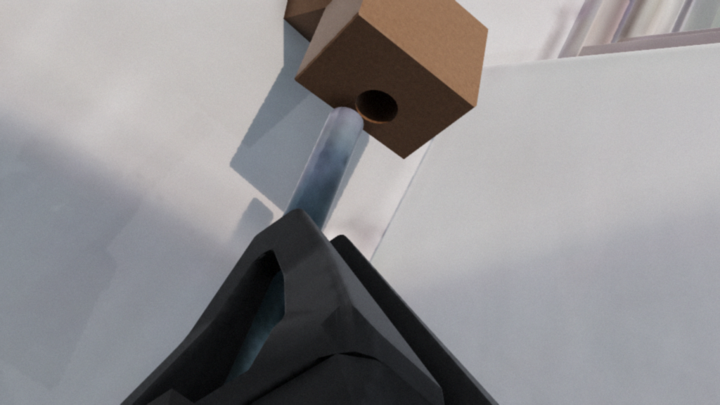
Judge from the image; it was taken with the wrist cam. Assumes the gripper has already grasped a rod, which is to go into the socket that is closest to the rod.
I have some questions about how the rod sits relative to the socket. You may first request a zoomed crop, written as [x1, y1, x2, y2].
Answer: [250, 60, 430, 240]
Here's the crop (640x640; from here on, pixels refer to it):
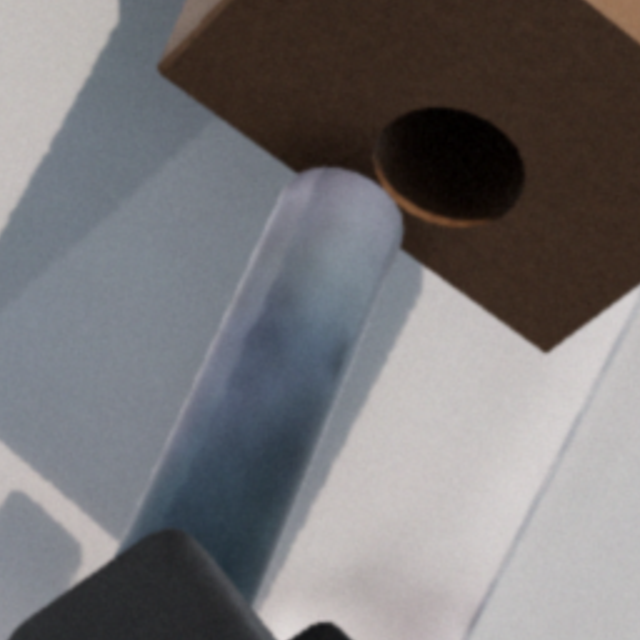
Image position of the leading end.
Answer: (344, 210)
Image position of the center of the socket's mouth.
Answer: (449, 168)
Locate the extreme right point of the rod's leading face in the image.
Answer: (405, 232)
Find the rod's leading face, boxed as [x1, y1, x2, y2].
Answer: [283, 160, 407, 258]
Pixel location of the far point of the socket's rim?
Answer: (430, 222)
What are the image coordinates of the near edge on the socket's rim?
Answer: (468, 112)
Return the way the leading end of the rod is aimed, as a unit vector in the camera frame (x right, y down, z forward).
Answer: [0.28, -0.74, 0.61]
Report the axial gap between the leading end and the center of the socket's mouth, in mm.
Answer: 2.4
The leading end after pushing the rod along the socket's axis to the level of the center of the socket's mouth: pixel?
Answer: (351, 190)
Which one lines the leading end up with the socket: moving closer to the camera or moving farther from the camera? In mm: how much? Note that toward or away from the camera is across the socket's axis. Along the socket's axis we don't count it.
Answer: 5.4 mm closer
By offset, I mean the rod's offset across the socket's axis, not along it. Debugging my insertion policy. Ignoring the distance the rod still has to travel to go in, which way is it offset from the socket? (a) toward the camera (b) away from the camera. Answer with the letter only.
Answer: b
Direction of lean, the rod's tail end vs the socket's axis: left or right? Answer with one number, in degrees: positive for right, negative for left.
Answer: -3.5
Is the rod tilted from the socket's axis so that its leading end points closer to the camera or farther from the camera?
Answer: closer
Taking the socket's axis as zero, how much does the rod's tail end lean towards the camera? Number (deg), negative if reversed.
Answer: -2.4
